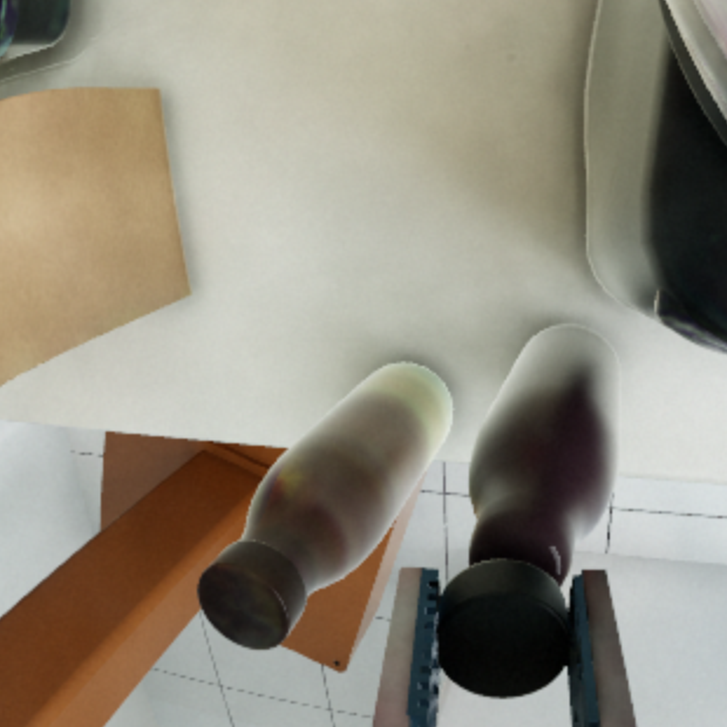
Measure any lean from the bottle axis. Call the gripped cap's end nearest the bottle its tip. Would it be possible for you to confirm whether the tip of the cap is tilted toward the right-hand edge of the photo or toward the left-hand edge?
It is tilted toward the left-hand edge.
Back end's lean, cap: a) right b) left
a
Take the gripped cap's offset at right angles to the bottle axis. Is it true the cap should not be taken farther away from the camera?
Yes
